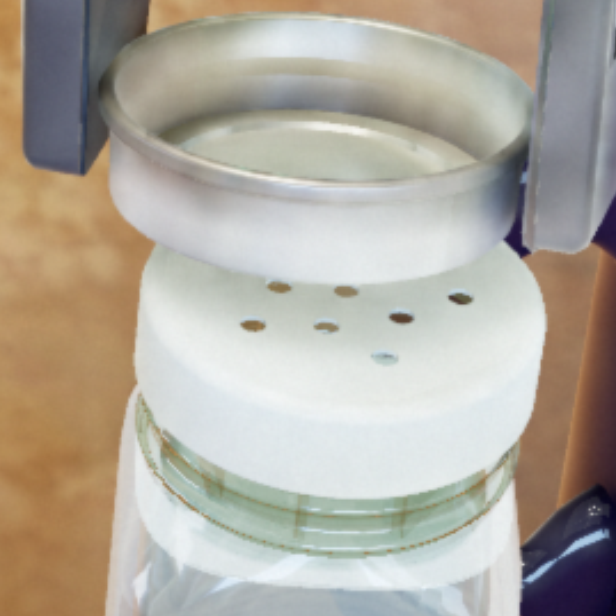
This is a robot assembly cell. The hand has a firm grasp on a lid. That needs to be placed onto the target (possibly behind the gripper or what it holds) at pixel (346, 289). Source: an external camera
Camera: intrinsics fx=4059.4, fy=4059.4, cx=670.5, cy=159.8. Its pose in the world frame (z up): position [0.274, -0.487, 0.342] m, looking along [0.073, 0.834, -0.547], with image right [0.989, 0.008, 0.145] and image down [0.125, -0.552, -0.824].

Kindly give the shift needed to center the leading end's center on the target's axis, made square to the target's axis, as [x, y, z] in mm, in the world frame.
[4.4, -6.1, 0.0]
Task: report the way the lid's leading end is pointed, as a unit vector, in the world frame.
[0.04, -0.18, -0.98]
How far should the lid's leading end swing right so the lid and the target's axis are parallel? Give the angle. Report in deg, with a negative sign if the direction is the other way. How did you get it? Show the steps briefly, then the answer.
Leading end at (313, 198)
10 mm back along its center line: (320, 106)
If it were straight, that would be at (323, 115)
The difference has a component of 3.4 px left
At about 10.16 px/mm, that's 3.4 / 10.16 = 0.3 mm
Its tail end leans asin(0.3 / 10) = 2° that way, so its leading end points right
Answer: -2
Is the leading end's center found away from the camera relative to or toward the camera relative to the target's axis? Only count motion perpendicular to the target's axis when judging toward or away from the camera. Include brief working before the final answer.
Leading end at (313, 198), target at (346, 289)
Gap along the axis ≈ 6.3 mm
Pushed straight on, it lands at (307, 249)
Its miss has a component of 35.3 px away from the camera
Scale that way ≈ 5.79 px/mm
Offset = 35.3 / 5.79 = 6.1 mm
Answer: away
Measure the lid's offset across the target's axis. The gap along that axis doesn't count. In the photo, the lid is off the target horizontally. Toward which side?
The left side
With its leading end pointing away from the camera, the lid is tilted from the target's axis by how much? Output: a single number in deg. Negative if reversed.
-10
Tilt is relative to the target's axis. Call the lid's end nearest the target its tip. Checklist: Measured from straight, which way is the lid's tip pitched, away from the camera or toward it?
The tip is pitched 10° toward the camera.
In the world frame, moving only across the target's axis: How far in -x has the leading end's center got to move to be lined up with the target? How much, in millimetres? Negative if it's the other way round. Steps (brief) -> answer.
Move right ≈ 4.3 mm, along [1.00, 0.01, 0.00]
Move away from the camera ≈ -6.1 mm, along [-0.01, 1.00, 0.00]
x: 4.3 × 1.0 + -6.1 × -0.01 = 4.4 mm
Answer: -4.4
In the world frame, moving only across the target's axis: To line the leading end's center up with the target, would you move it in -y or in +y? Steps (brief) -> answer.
Move right ≈ 4.3 mm, along [1.00, 0.01, 0.00]
Move away from the camera ≈ -6.1 mm, along [-0.01, 1.00, 0.00]
y: 4.3 × 0.01 + -6.1 × 1.0 = -6.1 mm
Answer: -y
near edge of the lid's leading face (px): (300, 285)
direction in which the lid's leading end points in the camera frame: [-0.11, 0.91, 0.39]
